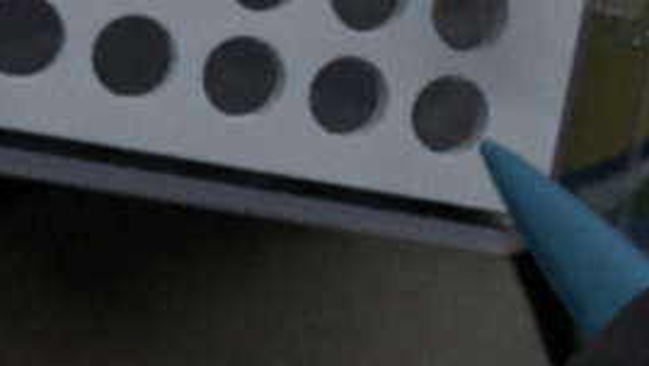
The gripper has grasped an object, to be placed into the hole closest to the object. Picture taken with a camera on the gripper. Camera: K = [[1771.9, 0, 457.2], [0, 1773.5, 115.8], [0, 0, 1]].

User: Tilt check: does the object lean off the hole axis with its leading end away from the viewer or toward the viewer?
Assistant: Away
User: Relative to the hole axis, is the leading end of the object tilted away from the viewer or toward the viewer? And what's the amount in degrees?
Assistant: Away, 3.4°
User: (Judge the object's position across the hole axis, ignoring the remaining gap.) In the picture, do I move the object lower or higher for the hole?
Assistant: Move it higher in the picture.
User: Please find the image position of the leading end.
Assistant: [486, 146]
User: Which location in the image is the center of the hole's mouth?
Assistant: [450, 117]
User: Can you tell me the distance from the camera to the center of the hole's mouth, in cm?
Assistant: 17.7 cm
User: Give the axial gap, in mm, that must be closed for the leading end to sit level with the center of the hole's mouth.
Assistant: 13 mm
